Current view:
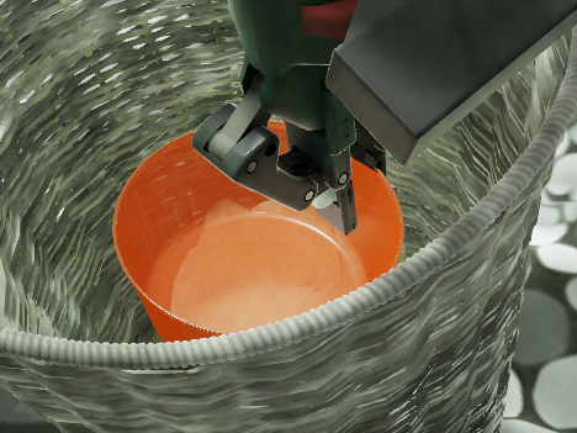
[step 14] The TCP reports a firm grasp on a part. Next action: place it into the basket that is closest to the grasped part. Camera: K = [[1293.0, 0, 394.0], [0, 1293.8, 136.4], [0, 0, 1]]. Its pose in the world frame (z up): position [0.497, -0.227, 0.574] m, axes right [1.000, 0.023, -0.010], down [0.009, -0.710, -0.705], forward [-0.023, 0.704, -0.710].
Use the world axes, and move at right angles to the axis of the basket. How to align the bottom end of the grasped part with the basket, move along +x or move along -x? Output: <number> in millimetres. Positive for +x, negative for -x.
1

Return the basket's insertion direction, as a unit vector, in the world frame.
[0.00, 0.00, -1.00]

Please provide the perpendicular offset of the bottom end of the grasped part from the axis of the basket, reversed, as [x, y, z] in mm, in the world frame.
[1.1, 21.7, 0.0]

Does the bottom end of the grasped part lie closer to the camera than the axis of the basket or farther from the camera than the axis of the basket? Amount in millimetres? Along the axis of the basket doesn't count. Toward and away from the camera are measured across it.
closer, 21 mm

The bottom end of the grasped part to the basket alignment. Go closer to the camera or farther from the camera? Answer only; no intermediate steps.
farther

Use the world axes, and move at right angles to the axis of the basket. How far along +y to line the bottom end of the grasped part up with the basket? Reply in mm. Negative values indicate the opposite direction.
22

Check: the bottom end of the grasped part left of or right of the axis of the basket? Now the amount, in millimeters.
left, 5 mm

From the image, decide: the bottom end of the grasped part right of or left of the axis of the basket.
left

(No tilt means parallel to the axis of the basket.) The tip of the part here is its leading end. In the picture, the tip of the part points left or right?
left

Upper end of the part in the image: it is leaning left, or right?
right
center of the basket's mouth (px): [266, 265]
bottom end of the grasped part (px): [258, 292]
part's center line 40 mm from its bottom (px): [259, 231]
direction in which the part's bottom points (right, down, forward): [-0.09, 0.71, 0.70]
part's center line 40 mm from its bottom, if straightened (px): [249, 232]
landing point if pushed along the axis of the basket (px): [259, 303]
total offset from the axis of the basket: 22 mm
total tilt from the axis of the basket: 6°
